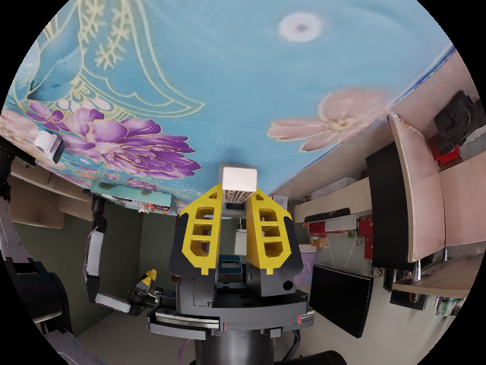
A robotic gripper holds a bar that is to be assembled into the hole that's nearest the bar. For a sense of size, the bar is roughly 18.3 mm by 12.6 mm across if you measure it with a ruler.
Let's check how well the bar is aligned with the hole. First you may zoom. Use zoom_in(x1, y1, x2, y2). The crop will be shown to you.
zoom_in(190, 130, 290, 230)
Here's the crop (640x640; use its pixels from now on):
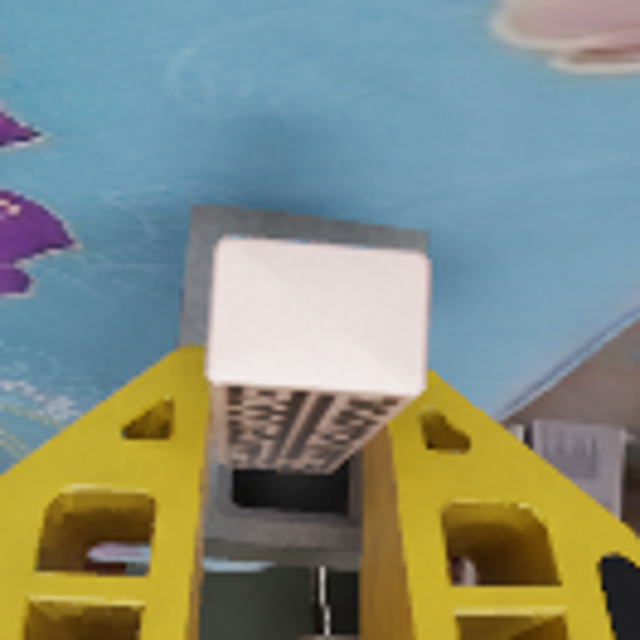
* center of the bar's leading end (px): (276, 429)
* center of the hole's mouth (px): (302, 461)
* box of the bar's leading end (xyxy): [216, 384, 336, 473]
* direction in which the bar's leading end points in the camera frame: [-0.10, 0.20, 0.98]
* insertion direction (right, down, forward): [-0.11, 0.28, 0.95]
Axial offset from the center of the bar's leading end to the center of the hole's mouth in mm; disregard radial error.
Hard to tell when looking along the axis: roughly 0 to 10 mm. A look from the side would help.
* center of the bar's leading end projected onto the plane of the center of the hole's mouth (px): (275, 435)
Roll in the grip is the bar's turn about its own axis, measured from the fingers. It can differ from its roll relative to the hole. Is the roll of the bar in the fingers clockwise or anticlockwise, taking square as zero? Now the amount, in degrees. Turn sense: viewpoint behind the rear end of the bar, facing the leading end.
clockwise, 1.7°
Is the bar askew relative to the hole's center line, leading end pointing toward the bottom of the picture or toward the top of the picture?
up
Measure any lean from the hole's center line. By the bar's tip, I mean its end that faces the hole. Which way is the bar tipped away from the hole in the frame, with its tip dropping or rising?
rising
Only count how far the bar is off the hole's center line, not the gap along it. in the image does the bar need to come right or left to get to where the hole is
right
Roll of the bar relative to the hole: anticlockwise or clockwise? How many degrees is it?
anticlockwise, 0.8°
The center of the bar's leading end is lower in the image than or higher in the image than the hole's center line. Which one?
higher
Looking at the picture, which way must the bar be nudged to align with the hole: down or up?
Down
